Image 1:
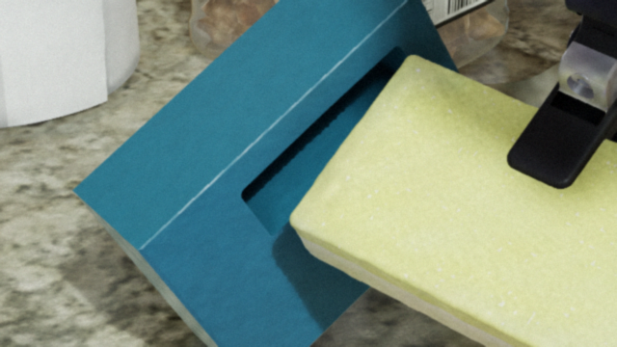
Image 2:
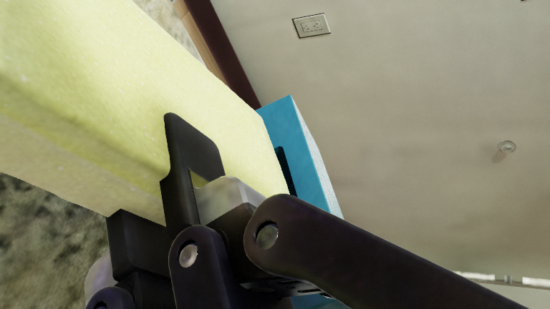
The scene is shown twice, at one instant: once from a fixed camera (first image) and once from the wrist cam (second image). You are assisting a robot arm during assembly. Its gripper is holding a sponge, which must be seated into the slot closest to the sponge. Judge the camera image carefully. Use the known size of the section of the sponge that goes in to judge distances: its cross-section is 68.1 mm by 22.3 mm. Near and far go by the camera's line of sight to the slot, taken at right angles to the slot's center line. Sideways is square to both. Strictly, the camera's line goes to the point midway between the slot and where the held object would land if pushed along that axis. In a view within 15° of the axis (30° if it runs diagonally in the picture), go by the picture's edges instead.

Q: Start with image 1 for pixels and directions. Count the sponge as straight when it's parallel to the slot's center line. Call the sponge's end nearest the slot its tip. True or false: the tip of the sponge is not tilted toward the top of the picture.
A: True

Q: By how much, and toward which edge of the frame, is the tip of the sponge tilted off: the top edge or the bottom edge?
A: 8° toward the bottom edge

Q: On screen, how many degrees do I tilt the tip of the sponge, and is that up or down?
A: 8°, up

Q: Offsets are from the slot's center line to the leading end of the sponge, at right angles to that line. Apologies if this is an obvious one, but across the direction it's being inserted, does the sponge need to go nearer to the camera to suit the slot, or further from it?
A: further

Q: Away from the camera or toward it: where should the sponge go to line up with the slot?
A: Away from it

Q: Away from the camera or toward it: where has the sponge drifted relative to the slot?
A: Toward it

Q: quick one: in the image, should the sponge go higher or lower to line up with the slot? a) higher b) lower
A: b

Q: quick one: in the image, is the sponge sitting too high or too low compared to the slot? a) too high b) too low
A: a

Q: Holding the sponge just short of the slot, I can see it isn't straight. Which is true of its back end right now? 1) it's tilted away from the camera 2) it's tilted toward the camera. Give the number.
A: 1

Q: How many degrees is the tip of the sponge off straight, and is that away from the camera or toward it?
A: 13°, toward the camera

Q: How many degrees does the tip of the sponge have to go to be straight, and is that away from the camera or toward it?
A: 13°, away from the camera
